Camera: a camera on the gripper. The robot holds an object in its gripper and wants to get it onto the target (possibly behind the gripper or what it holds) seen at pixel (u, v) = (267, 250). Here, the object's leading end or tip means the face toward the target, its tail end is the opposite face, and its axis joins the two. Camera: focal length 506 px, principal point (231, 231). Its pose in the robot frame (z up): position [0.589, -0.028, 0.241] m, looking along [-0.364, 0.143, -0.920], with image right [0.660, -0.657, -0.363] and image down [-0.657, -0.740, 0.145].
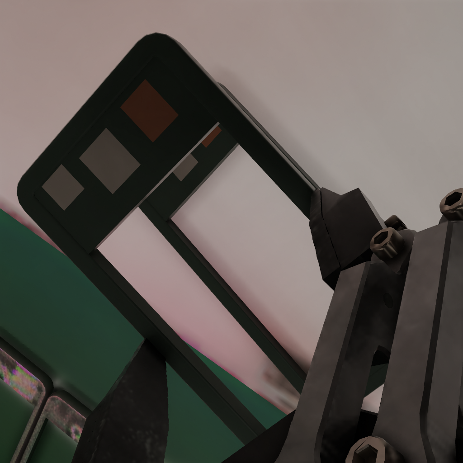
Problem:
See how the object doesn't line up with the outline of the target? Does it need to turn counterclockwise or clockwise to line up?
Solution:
counterclockwise

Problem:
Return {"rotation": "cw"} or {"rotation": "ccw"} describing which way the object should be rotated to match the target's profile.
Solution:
{"rotation": "ccw"}

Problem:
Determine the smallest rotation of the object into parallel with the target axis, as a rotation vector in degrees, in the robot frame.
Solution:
[-9, -4, 0]

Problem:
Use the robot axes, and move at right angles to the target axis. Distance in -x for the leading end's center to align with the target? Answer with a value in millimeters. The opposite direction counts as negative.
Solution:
14.2

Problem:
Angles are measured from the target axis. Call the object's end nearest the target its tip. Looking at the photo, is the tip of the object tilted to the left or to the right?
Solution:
To the left.

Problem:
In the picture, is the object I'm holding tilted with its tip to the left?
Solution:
Yes

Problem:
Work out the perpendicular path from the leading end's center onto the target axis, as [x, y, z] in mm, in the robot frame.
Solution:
[-14.2, 13.3, 0.0]

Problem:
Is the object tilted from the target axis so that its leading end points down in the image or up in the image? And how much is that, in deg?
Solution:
up, 3°

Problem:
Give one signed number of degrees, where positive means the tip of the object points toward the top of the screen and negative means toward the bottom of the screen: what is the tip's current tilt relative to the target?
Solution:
3

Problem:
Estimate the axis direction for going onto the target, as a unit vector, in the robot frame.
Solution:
[0.00, 0.00, -1.00]
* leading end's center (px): (254, 294)
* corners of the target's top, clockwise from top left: (208, 71), (455, 335), (325, 426), (115, 182)
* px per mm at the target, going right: 2.0
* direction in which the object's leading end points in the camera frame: [0.20, -0.21, 0.96]
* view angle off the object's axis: 21°
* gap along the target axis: 76.5 mm
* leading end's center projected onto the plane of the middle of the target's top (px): (306, 252)
